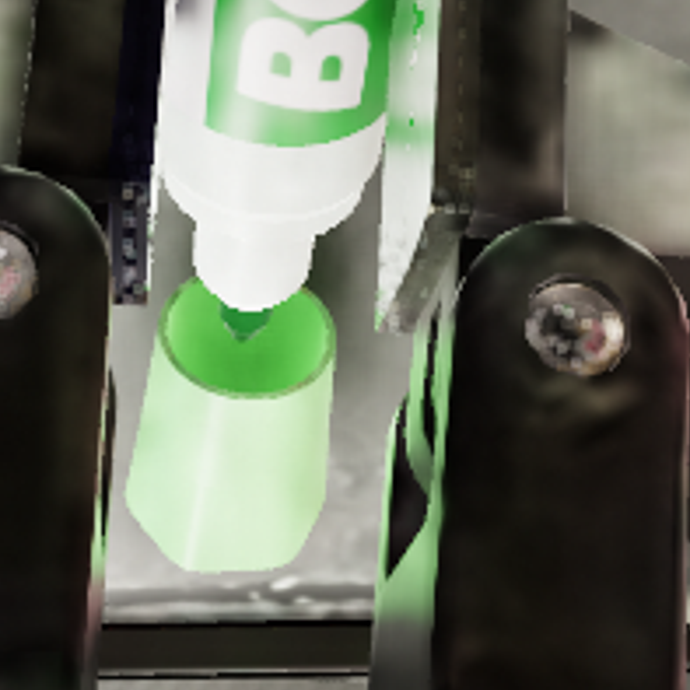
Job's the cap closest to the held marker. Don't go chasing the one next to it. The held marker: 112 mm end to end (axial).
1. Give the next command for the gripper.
It's lined up and straight, so push it straight in.
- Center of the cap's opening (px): (247, 331)
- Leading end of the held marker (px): (242, 335)
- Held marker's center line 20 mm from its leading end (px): (263, 162)
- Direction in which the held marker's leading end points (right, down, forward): [-0.08, 0.67, 0.74]
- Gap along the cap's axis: 1.6 mm
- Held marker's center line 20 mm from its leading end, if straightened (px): (264, 161)
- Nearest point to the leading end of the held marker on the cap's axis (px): (249, 319)
